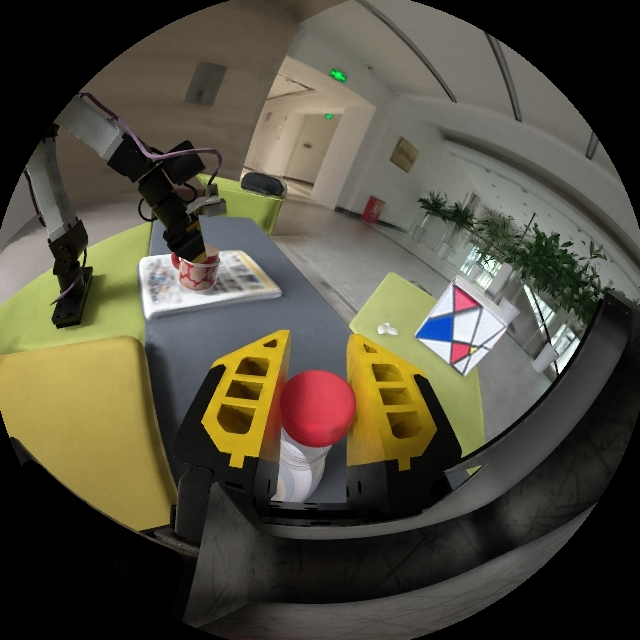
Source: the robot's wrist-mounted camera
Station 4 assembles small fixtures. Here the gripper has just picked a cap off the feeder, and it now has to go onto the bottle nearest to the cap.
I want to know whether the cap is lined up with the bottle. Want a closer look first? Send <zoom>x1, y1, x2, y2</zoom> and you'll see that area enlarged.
<zoom>260, 380, 370, 490</zoom>
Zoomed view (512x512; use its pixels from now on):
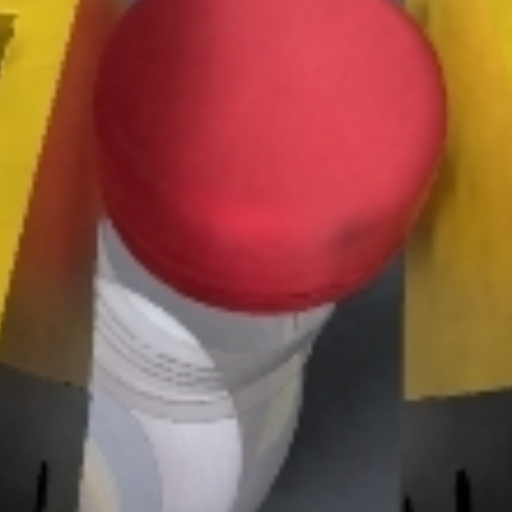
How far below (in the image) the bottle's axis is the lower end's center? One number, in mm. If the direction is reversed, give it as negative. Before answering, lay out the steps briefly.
Lower end at (261, 171), bottle at (219, 244)
Gap along the axis ≈ 13.0 mm
Pushed straight on, it lands at (221, 223)
Its miss has a component of 20.5 px toward the top of the picture
Scale that way ≈ 8.28 px/mm
Offset = 20.5 / 8.28 = 2.5 mm
So: -2.5
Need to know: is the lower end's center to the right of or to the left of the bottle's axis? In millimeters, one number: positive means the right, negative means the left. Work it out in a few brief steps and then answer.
Lower end at (261, 171), bottle at (219, 244)
Gap along the axis ≈ 13.0 mm
Pushed straight on, it lands at (221, 223)
Its miss has a component of 1.2 px to the right
Scale that way ≈ 9.19 px/mm
Offset = 1.2 / 9.19 = 0.1 mm
So: +0.1
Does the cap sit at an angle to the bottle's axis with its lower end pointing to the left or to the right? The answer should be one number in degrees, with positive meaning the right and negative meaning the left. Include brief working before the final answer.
Lower end at (261, 171)
10 mm back along its center line: (268, 117)
If it were straight, that would be at (297, 122)
The difference has a component of 27.5 px to the left
At about 10.66 px/mm, that's 27.5 / 10.66 = 2.6 mm
Its tail end leans asin(2.6 / 10) = 15° that way, so its lower end points to the right
So: +15
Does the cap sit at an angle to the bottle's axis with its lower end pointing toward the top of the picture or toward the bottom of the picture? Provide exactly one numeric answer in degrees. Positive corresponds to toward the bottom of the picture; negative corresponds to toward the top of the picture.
+1
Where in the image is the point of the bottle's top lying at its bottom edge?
(215, 368)
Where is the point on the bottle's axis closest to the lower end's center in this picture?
(259, 193)
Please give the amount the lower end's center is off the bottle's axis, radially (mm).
2.5
